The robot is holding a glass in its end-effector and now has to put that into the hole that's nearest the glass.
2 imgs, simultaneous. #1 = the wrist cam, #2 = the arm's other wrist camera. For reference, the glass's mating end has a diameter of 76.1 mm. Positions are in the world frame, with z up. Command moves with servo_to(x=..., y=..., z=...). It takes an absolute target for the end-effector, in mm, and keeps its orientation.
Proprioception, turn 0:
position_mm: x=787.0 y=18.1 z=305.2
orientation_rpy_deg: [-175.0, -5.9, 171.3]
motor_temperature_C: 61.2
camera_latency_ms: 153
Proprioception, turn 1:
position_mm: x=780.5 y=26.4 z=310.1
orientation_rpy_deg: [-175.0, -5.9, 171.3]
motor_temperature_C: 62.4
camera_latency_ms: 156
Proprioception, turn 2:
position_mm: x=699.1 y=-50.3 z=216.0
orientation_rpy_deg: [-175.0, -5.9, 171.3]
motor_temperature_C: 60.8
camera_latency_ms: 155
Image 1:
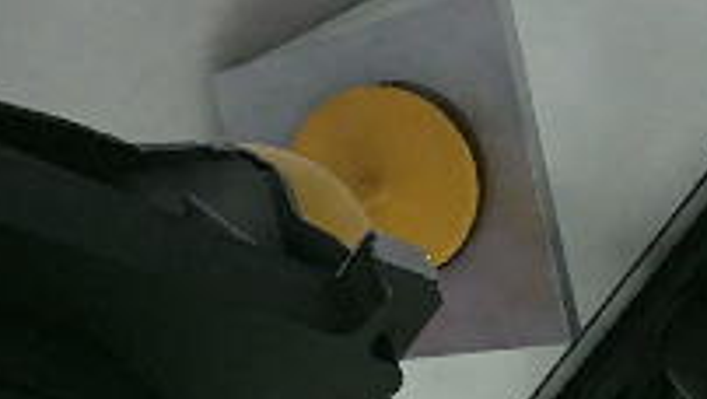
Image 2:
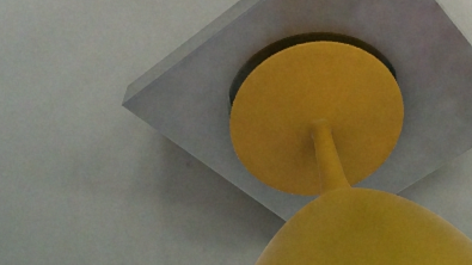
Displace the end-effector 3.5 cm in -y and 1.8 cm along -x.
servo_to(x=681.1, y=-85.3, z=216.0)
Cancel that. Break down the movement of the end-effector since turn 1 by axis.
x=-81.4 y=-76.7 z=-94.1
